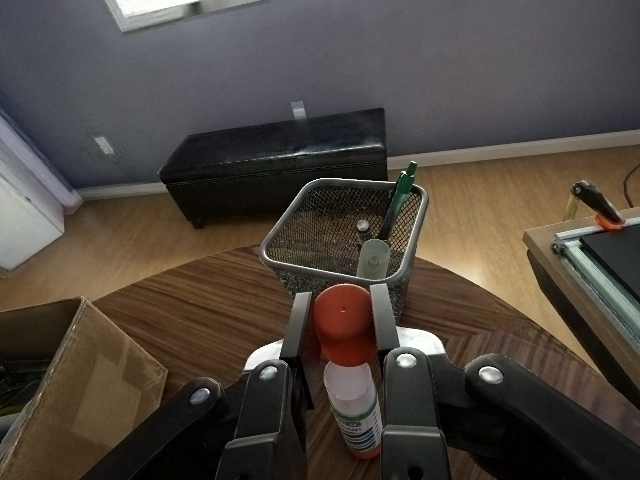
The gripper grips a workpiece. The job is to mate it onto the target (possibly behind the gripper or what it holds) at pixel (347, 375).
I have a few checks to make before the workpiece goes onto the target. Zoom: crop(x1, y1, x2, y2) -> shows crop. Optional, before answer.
crop(280, 290, 430, 440)
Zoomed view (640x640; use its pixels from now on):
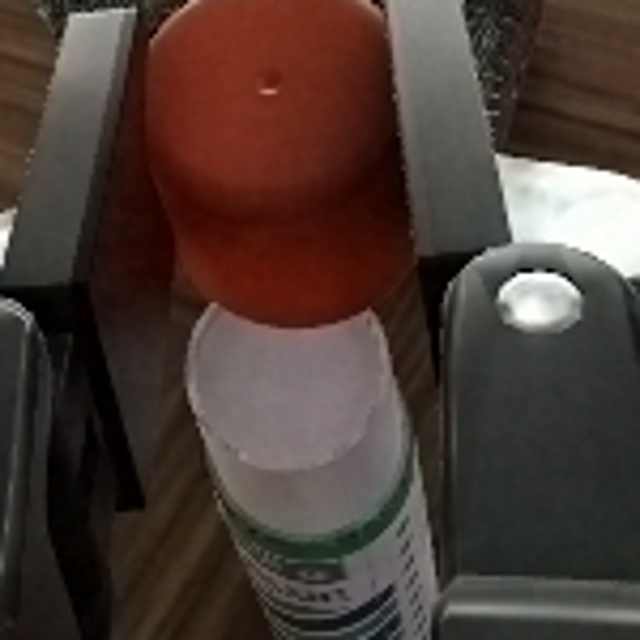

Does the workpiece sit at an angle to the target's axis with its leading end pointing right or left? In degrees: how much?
right, 1 degree

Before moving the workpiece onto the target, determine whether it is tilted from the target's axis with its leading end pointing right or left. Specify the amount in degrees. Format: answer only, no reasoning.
right, 1 degree

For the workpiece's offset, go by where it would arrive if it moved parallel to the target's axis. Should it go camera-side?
Yes.
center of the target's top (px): (286, 363)
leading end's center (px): (298, 202)
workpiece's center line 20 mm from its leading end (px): (271, 91)
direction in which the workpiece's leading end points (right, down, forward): [0.19, 0.70, 0.69]
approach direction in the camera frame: [0.18, 0.72, 0.68]
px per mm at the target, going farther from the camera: 8.7
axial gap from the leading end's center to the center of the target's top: 30 mm
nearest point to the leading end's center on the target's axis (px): (249, 232)
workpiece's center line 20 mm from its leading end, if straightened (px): (273, 88)
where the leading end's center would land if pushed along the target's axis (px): (329, 335)
